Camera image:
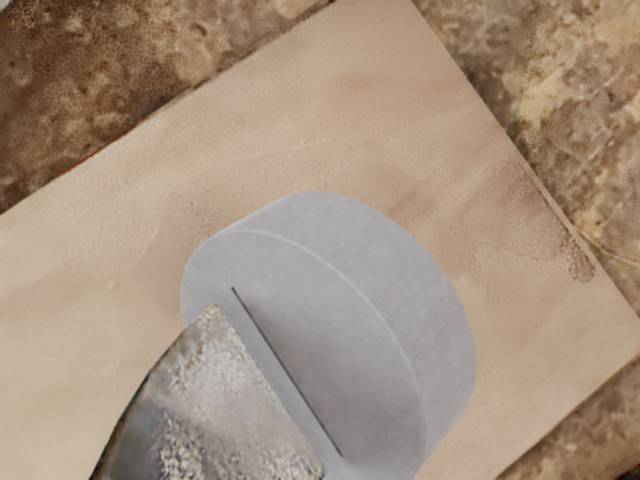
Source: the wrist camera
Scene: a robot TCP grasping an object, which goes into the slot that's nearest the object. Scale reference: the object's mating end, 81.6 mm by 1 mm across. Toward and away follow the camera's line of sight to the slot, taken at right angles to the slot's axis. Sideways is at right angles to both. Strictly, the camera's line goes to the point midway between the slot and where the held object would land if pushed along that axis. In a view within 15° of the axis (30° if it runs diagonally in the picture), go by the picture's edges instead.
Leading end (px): (271, 387)
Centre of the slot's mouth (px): (287, 372)
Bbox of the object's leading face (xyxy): [214, 302, 328, 471]
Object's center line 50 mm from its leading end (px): (198, 463)
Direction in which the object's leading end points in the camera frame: [0.42, -0.30, 0.85]
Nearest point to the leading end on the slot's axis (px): (273, 384)
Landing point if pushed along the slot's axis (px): (285, 375)
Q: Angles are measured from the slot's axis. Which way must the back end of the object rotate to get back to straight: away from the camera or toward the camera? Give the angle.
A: Away from the camera, 15°
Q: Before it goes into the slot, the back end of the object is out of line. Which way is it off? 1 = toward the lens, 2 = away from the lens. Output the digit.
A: 1
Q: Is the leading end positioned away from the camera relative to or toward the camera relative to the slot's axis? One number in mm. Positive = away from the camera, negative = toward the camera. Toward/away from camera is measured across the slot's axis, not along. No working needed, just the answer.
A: 2.5
